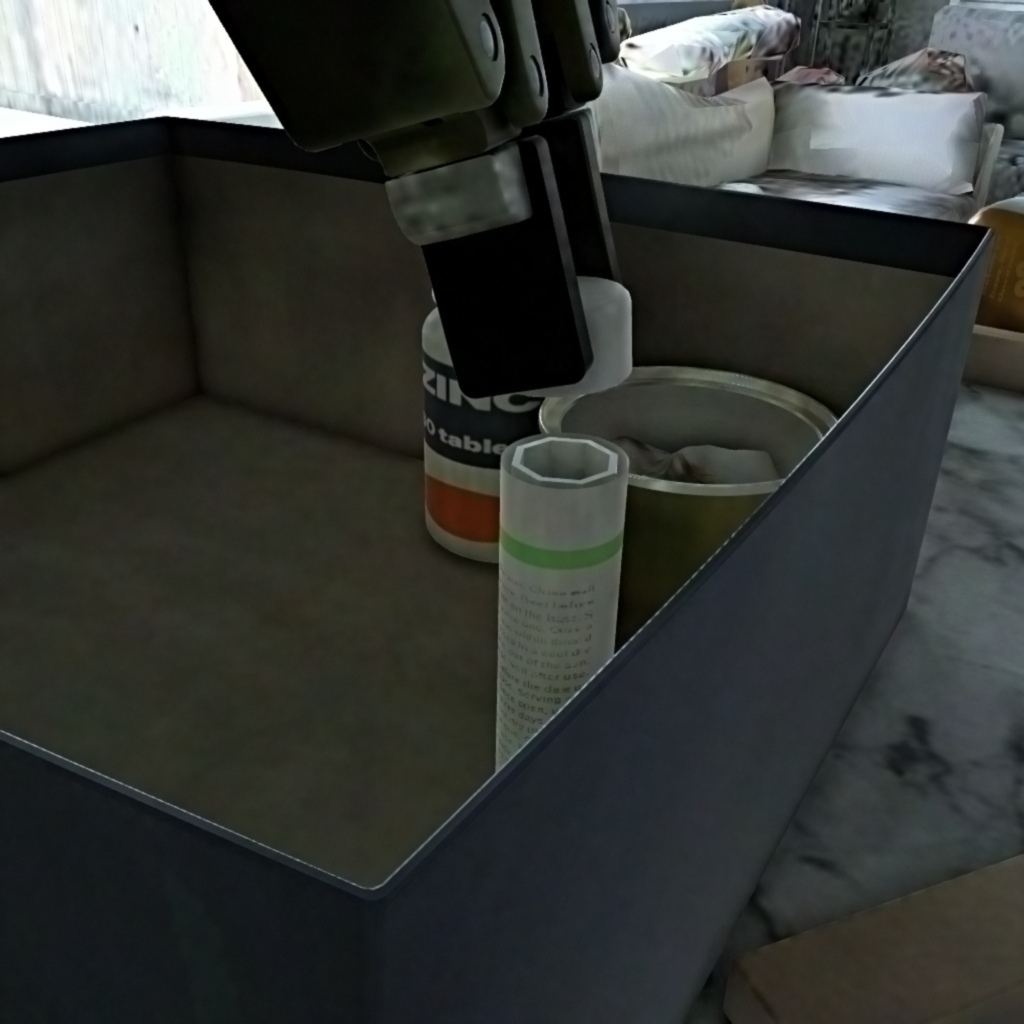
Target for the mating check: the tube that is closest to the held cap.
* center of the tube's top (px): (565,459)
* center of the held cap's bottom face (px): (563,371)
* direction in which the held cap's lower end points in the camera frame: [0.06, 0.89, 0.46]
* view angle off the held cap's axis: 70°
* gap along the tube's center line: 15.3 mm
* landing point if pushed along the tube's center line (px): (559,452)
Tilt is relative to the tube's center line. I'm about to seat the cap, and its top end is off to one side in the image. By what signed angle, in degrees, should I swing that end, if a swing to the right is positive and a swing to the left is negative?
5°
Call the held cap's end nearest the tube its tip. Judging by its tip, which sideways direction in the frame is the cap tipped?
Right
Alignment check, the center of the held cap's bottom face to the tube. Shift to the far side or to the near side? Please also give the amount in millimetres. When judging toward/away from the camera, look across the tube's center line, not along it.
near side, 2.7 mm
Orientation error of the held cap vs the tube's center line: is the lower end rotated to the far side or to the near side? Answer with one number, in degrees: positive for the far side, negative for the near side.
-1
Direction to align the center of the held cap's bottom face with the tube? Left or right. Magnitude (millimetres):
right, 1.1 mm
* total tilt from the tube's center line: 5°
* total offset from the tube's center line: 2.9 mm
